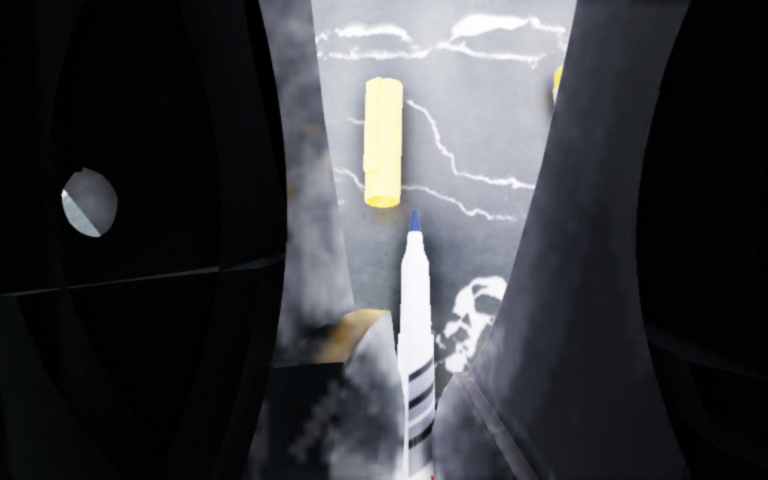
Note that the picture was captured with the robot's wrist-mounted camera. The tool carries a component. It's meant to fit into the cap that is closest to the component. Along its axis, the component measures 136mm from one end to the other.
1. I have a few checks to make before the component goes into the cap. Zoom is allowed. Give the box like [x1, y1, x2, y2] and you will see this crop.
[320, 140, 490, 310]
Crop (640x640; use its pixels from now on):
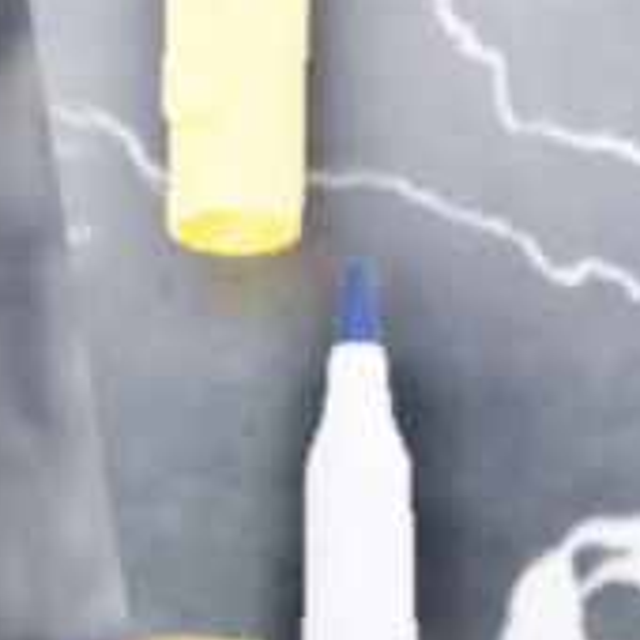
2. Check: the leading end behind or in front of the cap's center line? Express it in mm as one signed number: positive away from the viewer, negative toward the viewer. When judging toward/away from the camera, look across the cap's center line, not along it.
+1
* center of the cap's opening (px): (234, 233)
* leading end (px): (356, 261)
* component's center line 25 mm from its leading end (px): (359, 569)
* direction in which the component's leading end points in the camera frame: [0.02, -0.97, 0.24]
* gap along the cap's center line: 2 mm
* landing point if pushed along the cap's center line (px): (356, 239)
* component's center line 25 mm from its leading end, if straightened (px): (358, 569)
